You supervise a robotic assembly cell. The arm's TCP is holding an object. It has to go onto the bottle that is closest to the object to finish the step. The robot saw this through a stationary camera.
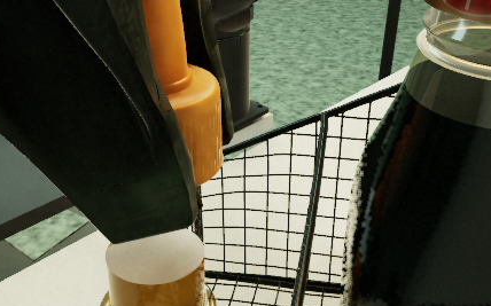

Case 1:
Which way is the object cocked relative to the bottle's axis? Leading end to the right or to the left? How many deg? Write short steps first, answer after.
Leading end at (156, 160)
30 mm back along its center line: (149, 38)
If it were straight, that would be at (148, 38)
The difference has a component of 0.3 px to the right
At about 4.73 px/mm, that's 0.3 / 4.73 = 0.1 mm
Its tail end leans asin(0.1 / 30) = 0° that way
So: 0°

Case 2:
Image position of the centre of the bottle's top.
(155, 252)

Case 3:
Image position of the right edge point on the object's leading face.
(222, 157)

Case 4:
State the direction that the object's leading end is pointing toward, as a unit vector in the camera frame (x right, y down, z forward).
[0.00, 0.85, 0.52]

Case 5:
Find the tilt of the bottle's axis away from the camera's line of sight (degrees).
52

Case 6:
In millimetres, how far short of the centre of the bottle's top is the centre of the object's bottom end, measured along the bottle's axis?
26.6 mm

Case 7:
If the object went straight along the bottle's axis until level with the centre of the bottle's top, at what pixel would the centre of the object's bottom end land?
(161, 250)
